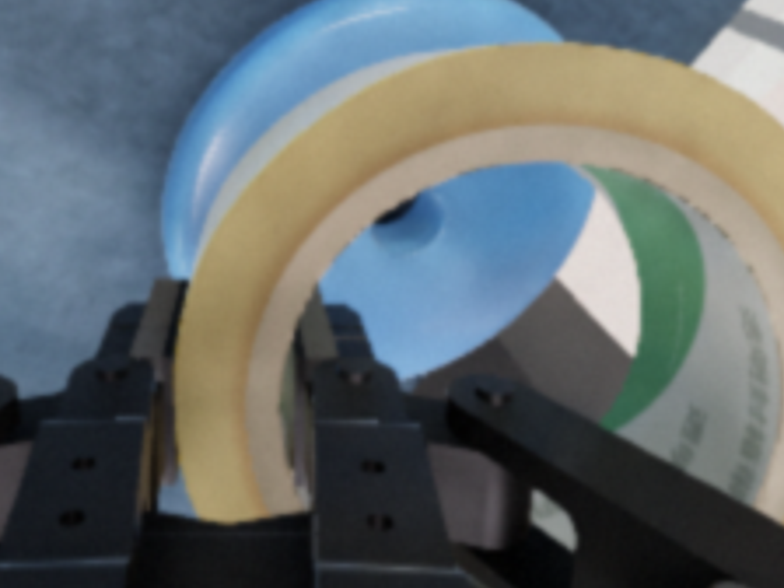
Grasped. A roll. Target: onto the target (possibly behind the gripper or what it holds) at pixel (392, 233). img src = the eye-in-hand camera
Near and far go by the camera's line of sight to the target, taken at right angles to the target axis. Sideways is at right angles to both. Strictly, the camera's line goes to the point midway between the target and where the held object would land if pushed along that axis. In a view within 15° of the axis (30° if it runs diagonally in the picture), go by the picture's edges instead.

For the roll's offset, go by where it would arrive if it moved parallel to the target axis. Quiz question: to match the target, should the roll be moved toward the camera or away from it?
Toward it
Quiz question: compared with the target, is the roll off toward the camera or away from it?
Away from it
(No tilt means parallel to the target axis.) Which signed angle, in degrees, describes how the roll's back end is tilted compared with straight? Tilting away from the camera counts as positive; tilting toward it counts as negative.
-23.7°
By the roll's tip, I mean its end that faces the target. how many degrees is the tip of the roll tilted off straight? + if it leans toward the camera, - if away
-23.7°
